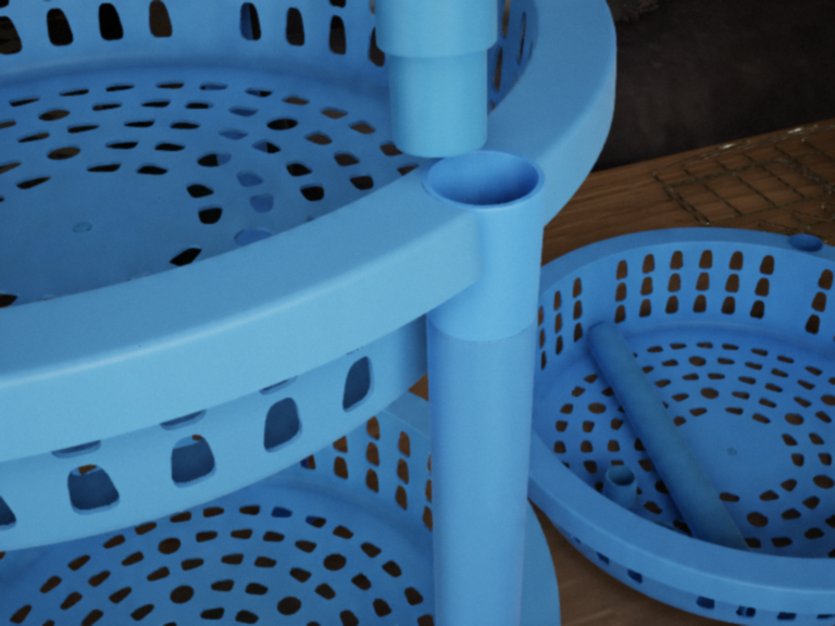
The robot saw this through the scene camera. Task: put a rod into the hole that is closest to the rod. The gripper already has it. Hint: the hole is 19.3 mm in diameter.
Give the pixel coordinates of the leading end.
(440, 142)
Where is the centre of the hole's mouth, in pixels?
(482, 176)
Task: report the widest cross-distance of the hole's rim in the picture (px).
108 px
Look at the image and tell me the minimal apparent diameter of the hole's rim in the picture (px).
53 px
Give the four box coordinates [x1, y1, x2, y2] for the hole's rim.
[429, 151, 537, 204]
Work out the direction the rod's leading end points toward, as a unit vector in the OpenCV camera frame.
[0.04, 0.88, 0.48]
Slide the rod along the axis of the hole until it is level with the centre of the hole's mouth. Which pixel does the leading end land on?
(440, 158)
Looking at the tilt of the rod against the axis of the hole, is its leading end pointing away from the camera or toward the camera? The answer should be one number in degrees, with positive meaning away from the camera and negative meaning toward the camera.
-8
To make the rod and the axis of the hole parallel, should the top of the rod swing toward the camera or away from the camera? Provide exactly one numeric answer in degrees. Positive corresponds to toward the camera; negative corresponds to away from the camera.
8
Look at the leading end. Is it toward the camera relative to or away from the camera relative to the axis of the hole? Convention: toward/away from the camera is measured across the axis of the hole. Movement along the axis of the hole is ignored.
Away
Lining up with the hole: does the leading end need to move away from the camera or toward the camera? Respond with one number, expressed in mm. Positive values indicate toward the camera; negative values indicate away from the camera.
7.0
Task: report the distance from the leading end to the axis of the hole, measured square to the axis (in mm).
10.5 mm
